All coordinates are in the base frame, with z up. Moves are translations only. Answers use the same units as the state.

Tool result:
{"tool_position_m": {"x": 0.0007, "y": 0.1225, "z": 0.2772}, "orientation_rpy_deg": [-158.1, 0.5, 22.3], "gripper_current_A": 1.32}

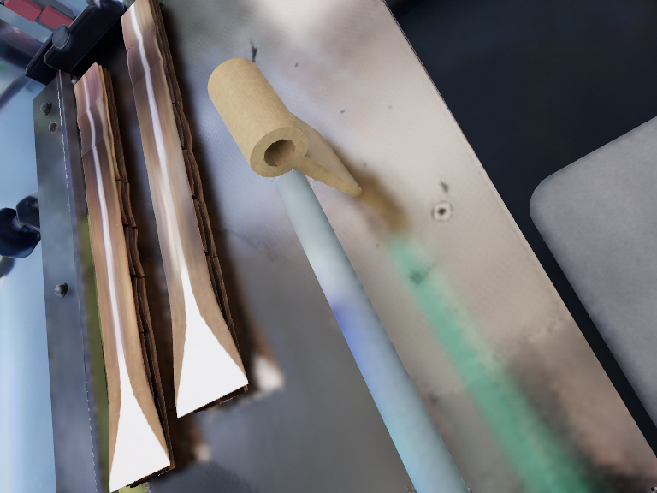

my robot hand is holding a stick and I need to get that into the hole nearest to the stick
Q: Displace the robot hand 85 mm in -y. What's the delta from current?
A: {"x": 0.0000, "y": -0.0850, "z": 0.0000}
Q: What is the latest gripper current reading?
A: 1.32 A
